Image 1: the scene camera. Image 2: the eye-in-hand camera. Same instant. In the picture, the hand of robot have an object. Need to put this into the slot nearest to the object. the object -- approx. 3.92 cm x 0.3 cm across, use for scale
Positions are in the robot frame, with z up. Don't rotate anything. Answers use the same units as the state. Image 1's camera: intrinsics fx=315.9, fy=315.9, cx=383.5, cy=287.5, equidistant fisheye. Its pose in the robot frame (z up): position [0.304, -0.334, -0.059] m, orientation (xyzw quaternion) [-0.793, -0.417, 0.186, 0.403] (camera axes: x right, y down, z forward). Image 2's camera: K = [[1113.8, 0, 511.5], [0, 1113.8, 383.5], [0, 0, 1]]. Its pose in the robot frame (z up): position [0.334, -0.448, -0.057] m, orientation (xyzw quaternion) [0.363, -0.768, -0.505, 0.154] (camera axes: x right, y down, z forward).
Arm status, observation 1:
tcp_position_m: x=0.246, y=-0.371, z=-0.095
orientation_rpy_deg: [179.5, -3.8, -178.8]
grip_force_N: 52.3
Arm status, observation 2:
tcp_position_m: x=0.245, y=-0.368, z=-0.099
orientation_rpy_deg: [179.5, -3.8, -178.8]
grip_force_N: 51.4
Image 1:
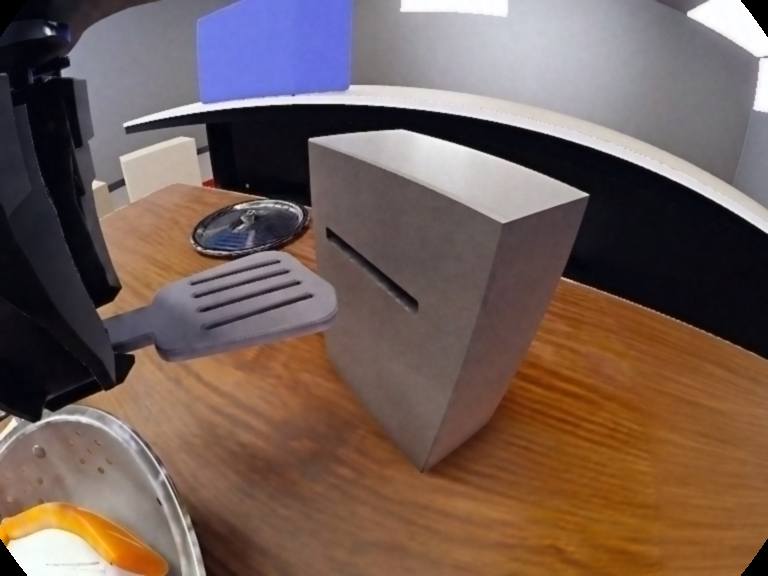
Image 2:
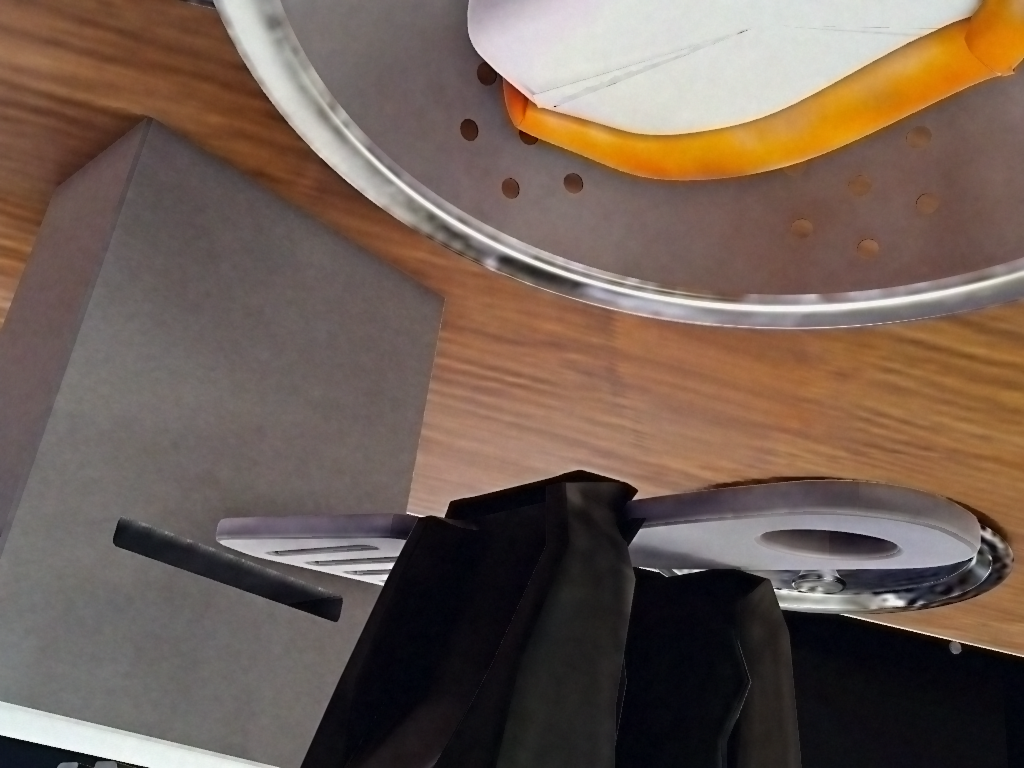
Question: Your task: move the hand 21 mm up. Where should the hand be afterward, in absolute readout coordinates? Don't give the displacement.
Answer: x=0.245, y=-0.368, z=-0.078
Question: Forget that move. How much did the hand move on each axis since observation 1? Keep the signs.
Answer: x=-0.001, y=0.003, z=-0.004
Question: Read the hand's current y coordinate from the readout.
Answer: -0.368
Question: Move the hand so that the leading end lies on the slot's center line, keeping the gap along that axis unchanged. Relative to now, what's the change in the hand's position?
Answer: x=0.006, y=0.000, z=0.002
